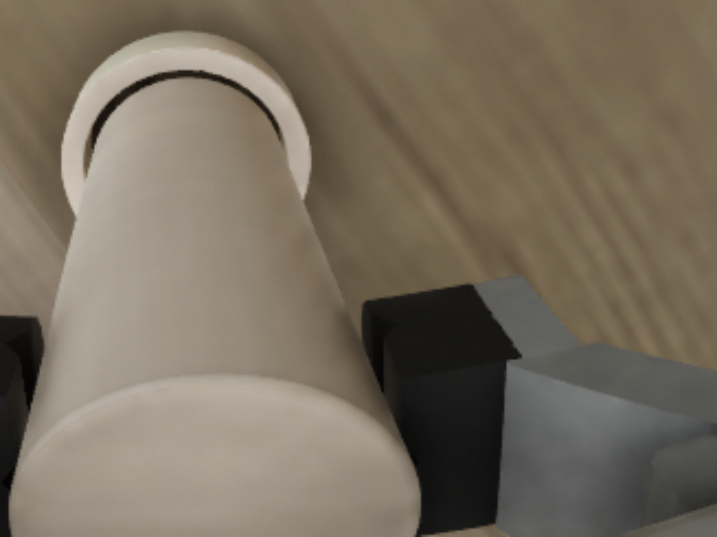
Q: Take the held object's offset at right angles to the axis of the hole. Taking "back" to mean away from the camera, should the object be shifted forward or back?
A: back
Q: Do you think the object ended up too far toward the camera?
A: Yes
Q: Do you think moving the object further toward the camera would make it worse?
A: Yes
